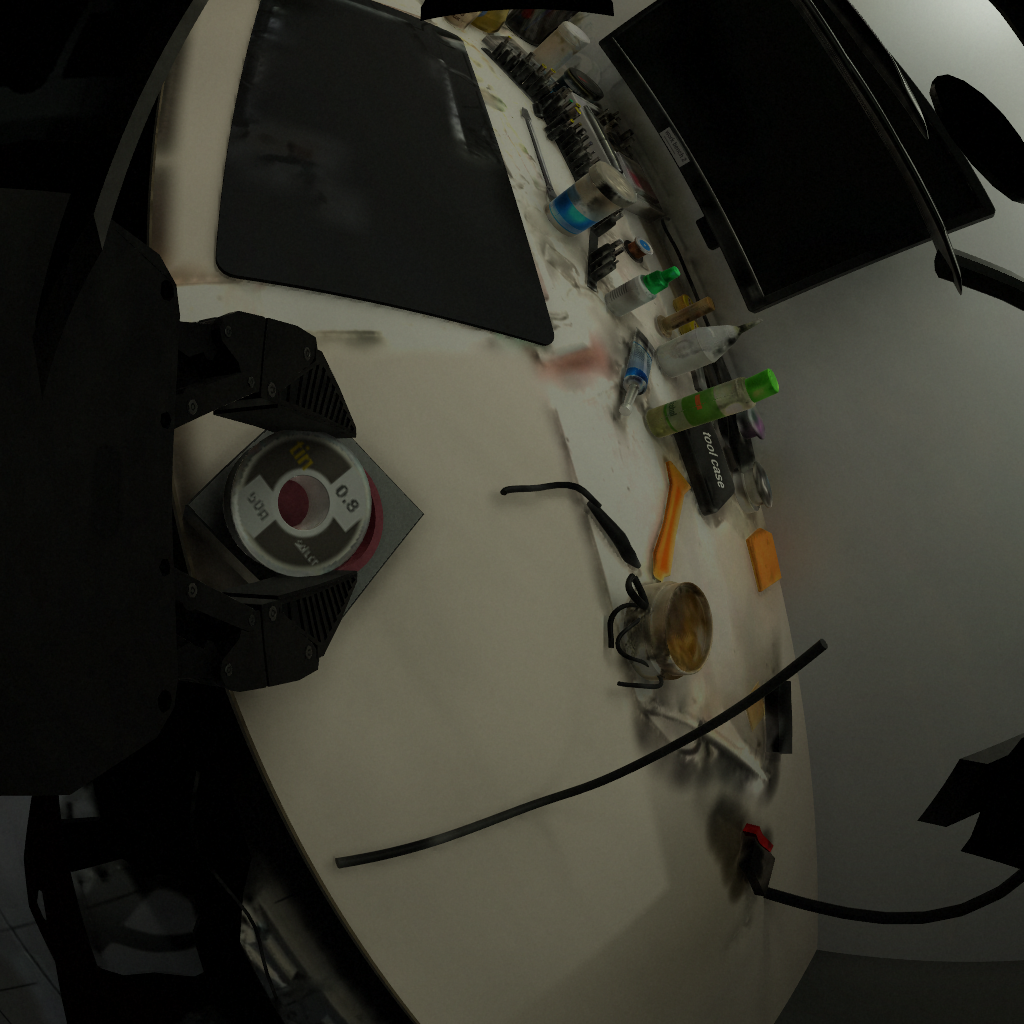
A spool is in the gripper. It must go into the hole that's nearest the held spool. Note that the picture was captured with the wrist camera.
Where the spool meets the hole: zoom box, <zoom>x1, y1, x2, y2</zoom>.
<zoom>150, 340, 500, 690</zoom>
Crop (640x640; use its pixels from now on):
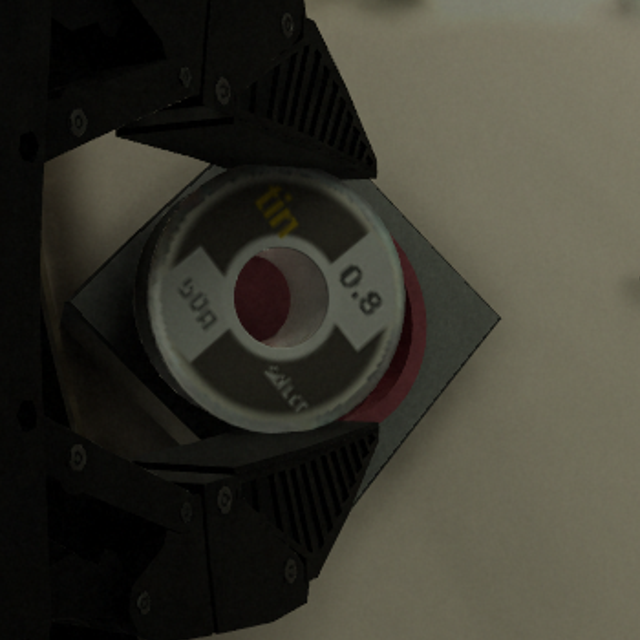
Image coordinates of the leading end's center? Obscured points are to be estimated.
[248, 299]
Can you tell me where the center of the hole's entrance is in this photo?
[310, 312]
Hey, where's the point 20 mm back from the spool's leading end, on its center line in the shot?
[269, 299]
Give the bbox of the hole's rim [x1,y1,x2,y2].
[201, 204, 412, 425]
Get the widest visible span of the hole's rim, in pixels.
227 px
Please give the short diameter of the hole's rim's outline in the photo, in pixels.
204 px
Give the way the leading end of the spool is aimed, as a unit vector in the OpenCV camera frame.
[-0.63, -0.02, 0.78]
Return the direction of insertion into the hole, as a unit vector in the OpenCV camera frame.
[-0.63, 0.22, 0.75]
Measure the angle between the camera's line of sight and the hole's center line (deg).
22°
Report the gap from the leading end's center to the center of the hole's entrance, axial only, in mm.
10.4 mm
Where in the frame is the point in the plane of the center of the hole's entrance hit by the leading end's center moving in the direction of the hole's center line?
[238, 308]
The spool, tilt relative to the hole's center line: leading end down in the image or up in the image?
Up
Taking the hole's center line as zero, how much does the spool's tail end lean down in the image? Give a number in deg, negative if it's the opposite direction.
14
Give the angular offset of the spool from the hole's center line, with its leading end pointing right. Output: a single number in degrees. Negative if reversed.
-2
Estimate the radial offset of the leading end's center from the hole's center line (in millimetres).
19.1 mm
